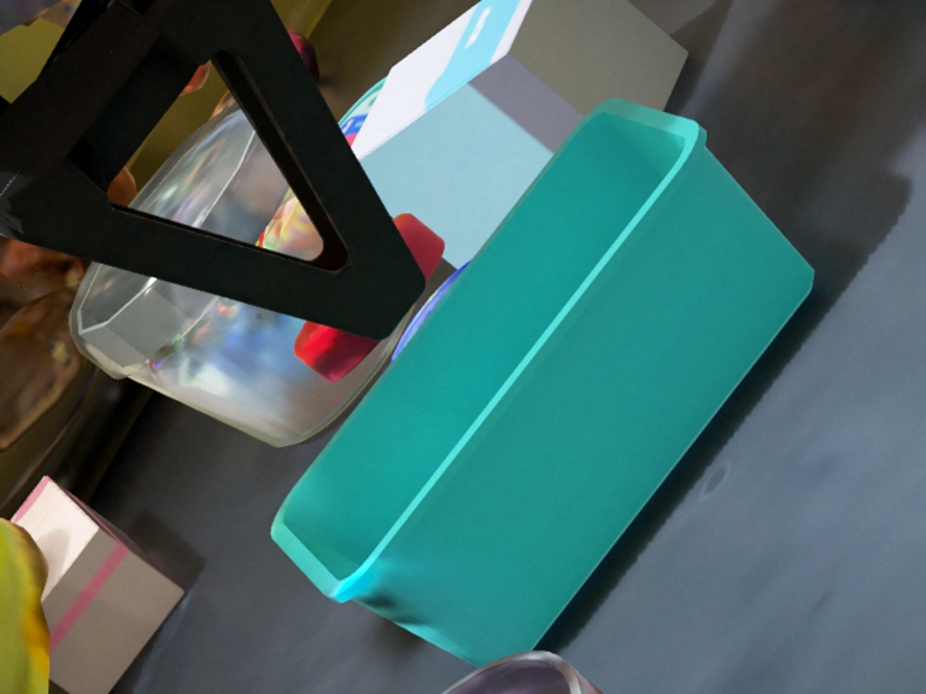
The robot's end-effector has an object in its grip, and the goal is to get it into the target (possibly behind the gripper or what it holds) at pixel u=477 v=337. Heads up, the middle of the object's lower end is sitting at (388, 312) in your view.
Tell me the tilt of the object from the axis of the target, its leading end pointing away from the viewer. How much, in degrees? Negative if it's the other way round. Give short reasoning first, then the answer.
If it were straight, the object would be seen about 74° from end-on
It's seen about 82° from end-on
Its back end leans 82 - 74 = 8° away from the viewer, so its leading end points toward the viewer
Answer: -8

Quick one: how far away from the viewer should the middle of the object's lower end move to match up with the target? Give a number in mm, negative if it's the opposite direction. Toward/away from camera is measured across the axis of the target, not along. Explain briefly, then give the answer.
Leading end at (388, 312), target at (477, 337)
Gap along the axis ≈ 8.6 mm
Pushed straight in, it lands at (421, 338)
Its miss has a component of 42.8 px away from the viewer
Scale that way ≈ 1.51 px/mm
Offset = 42.8 / 1.51 = 28.3 mm
Answer: -28.3

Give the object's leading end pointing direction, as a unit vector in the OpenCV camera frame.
[0.76, 0.62, 0.17]
